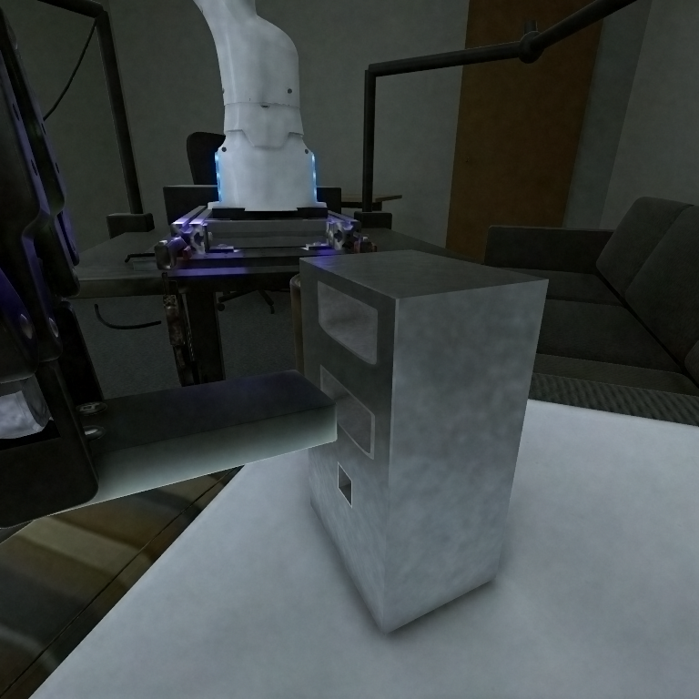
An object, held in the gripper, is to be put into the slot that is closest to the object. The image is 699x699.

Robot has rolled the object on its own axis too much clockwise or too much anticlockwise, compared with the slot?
anticlockwise
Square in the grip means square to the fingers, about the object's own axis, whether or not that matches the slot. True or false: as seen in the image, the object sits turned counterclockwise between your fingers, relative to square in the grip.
True
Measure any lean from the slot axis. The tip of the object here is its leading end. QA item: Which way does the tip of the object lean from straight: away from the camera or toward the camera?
The tip leans 3.0° away from the camera.
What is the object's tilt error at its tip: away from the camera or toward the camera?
The tip is off by 3.0° away from the camera.
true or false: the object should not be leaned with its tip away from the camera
true
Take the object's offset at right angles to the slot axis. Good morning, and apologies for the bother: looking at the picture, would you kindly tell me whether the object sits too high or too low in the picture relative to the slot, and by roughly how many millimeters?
Too high, by 5 mm
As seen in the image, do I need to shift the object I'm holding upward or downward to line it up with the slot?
downward
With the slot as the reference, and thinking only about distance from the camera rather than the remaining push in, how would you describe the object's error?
Further from the camera than the target
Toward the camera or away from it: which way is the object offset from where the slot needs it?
Away
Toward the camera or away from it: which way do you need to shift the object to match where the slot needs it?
Toward
